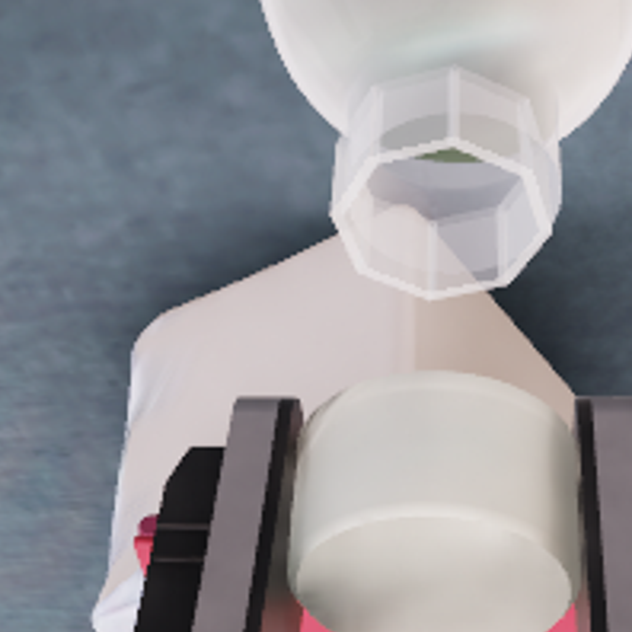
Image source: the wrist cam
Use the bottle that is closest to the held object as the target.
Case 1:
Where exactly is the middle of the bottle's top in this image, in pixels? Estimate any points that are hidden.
[441, 223]
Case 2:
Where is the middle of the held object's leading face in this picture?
[436, 460]
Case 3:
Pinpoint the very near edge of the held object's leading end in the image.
[437, 370]
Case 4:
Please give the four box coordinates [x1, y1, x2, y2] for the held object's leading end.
[296, 371, 578, 537]
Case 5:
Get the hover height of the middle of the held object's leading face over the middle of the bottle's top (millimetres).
26
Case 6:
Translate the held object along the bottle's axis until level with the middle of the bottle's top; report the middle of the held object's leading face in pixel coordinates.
[438, 296]
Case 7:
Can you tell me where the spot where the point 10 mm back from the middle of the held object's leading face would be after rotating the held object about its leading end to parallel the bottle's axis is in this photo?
[435, 534]
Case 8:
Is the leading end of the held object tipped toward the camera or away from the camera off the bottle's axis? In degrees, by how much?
1.5 deg toward
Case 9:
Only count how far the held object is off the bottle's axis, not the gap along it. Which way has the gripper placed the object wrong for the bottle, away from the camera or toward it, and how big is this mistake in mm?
Away from the camera, 12 mm.
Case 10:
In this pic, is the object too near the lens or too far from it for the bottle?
Too far
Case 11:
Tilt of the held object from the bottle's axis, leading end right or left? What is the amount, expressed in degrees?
0.7 deg right
